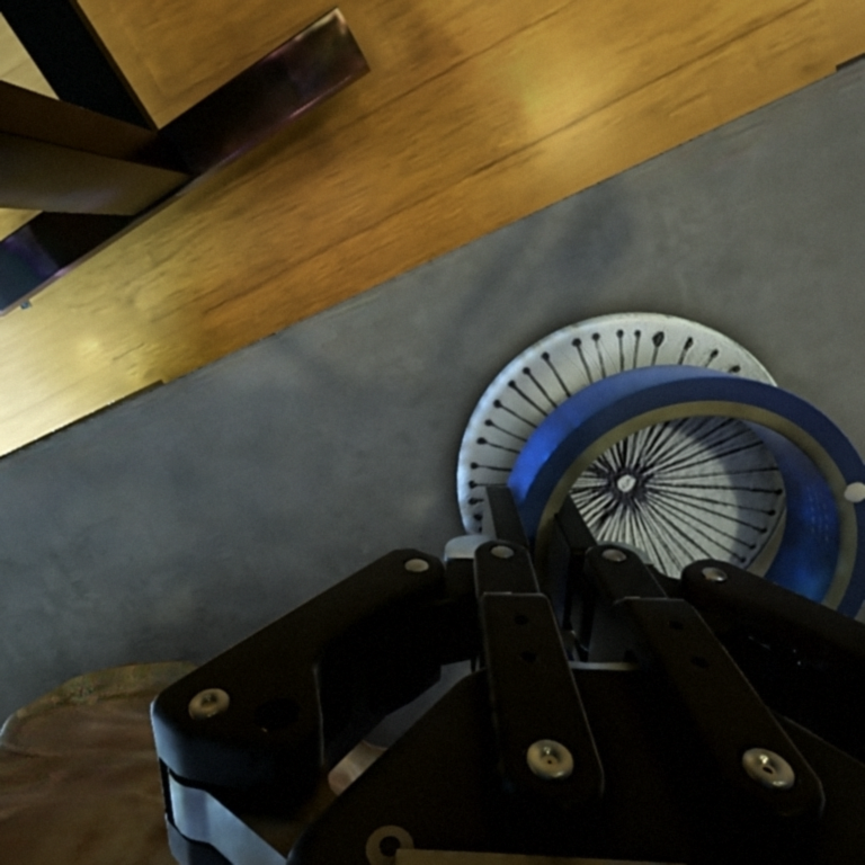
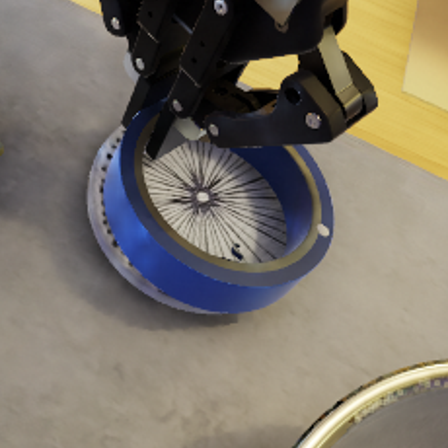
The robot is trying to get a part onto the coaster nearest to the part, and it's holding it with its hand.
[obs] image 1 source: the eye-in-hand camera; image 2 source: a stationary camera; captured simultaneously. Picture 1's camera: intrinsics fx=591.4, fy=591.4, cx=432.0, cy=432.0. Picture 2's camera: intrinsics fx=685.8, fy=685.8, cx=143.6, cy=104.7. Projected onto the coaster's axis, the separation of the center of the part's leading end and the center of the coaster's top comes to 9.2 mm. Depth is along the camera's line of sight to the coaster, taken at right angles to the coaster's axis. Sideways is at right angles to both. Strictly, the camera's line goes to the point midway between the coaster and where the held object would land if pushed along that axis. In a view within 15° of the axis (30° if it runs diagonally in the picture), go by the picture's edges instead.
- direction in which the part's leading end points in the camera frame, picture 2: [-0.30, 0.62, 0.72]
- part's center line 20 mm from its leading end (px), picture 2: (226,185)

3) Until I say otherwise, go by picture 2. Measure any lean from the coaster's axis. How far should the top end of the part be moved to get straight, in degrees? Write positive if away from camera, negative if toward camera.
-4.9°

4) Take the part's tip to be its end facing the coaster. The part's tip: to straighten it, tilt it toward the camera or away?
Away, by 4.9°.

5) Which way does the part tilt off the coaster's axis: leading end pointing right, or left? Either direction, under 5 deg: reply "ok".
ok

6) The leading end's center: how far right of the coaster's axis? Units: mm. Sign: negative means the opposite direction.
5

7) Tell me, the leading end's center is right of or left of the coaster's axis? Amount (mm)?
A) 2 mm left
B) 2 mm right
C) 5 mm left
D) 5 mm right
D
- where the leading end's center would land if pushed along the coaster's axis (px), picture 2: (202,219)
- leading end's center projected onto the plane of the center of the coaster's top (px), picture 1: (649,508)
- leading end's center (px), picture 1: (659,522)
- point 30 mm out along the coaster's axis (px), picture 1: (658,530)
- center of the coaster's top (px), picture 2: (201,197)
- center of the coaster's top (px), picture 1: (625,485)
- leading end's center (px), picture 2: (208,209)
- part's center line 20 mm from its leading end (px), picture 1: (687,549)

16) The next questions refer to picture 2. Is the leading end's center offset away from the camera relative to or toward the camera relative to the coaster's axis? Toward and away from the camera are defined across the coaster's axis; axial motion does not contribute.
toward

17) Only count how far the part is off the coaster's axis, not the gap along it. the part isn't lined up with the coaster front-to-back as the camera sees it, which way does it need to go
back, away from the camera
